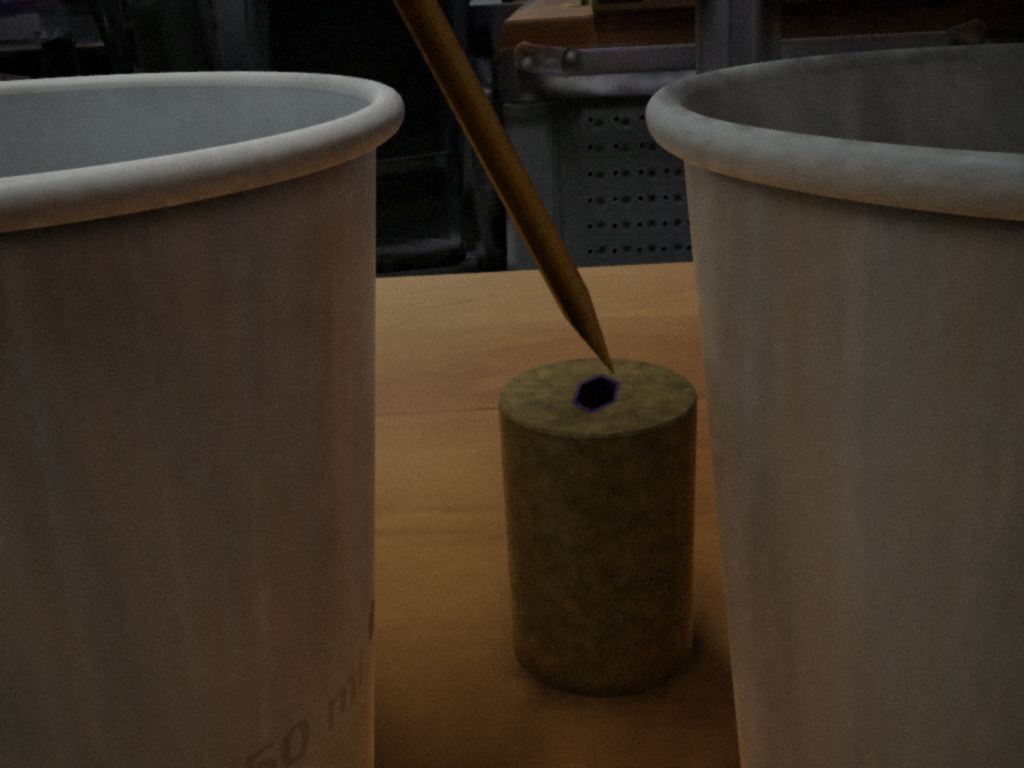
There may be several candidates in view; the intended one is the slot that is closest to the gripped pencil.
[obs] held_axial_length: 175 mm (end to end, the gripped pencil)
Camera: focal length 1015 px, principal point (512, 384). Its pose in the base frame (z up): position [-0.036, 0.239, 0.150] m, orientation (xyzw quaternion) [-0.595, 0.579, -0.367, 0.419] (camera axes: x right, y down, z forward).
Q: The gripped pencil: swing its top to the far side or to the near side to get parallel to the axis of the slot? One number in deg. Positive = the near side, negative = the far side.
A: -11

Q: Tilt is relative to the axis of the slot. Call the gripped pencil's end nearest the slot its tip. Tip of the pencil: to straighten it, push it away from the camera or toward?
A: Toward

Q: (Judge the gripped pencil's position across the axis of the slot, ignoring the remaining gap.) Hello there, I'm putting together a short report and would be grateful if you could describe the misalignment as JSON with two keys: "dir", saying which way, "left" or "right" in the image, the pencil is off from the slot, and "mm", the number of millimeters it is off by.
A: {"dir": "right", "mm": 3.0}

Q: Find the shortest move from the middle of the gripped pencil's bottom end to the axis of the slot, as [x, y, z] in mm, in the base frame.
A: [-0.4, 3.0, 0.0]

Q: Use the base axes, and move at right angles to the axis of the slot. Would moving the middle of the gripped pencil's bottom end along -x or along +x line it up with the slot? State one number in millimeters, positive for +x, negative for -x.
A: -0.4

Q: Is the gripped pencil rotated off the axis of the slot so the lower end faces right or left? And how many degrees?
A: right, 23 deg

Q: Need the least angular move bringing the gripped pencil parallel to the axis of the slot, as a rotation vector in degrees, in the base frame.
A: [24, 10, 0]

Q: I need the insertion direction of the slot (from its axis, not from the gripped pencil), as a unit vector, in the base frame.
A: [0.00, 0.00, -1.00]

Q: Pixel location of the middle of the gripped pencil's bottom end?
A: (613, 373)

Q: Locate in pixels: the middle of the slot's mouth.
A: (596, 392)

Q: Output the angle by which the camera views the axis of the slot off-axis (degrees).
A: 67 deg

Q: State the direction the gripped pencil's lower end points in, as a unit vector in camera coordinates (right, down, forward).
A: [0.45, 0.76, 0.47]

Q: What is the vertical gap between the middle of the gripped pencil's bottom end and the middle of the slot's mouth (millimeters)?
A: 3.5 mm

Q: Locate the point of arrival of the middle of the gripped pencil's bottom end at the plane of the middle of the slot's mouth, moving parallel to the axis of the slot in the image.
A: (614, 391)
